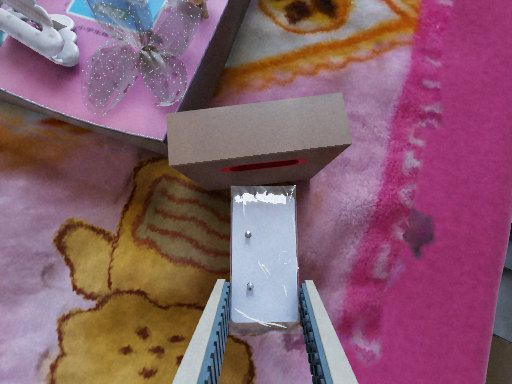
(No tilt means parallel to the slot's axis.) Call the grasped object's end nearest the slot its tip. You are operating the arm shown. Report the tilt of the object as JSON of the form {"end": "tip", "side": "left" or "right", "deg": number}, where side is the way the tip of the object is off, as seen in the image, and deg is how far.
{"end": "tip", "side": "right", "deg": 7}
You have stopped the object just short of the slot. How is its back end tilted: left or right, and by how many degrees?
Left, 7°
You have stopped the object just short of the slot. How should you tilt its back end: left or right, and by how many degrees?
Right, 7°
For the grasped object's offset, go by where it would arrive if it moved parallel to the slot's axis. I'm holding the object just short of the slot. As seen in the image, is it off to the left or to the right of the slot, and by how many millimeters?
To the left, 2.2 mm
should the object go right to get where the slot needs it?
yes
